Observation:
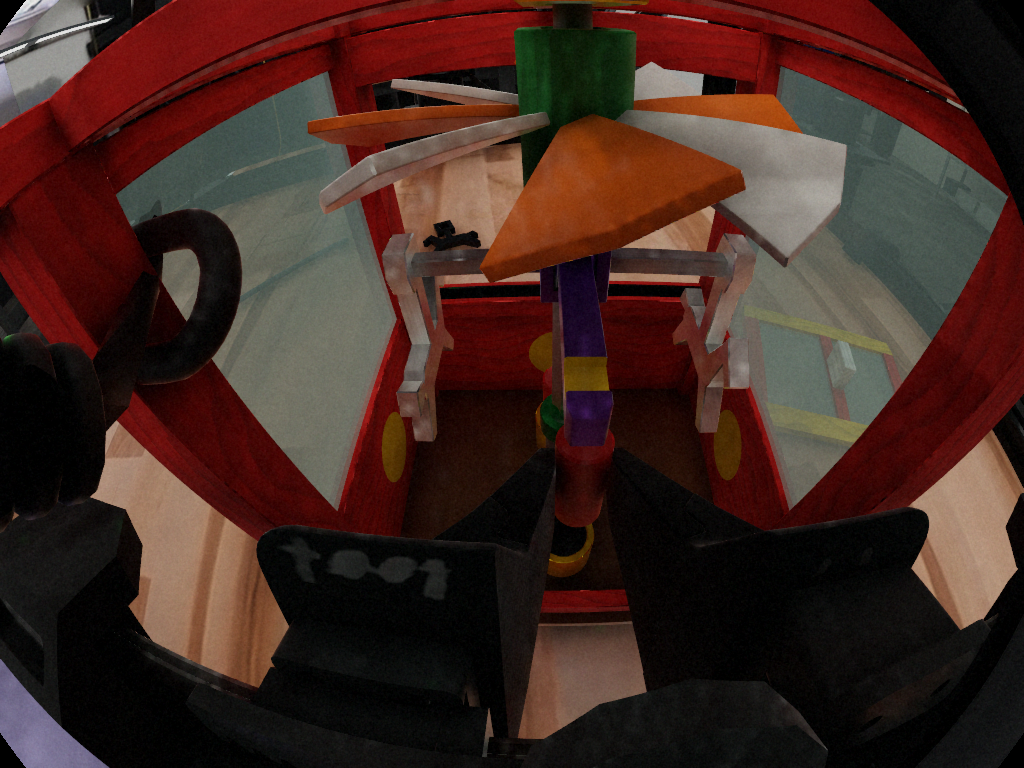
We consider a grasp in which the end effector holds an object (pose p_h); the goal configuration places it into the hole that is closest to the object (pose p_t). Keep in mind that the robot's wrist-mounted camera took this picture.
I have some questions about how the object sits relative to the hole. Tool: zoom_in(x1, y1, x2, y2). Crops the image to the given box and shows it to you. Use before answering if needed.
zoom_in(470, 410, 660, 600)
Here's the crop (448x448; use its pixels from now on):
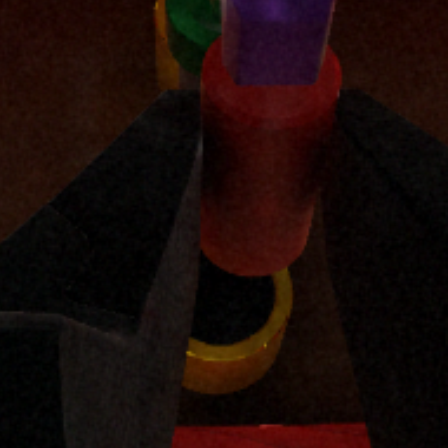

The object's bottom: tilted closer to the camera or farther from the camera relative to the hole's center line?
closer

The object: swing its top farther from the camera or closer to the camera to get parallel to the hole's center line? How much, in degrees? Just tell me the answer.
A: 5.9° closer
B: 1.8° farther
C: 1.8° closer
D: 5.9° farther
A
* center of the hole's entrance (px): [220, 292]
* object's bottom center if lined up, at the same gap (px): [225, 245]
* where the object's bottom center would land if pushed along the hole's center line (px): [243, 278]
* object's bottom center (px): [251, 229]
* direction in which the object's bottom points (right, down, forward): [0.05, 0.72, 0.69]

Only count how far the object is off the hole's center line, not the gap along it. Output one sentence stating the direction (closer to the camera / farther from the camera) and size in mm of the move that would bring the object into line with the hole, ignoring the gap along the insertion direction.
Move it 2.5 mm closer to the camera.
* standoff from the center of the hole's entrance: 16.8 mm
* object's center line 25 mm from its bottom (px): [267, 110]
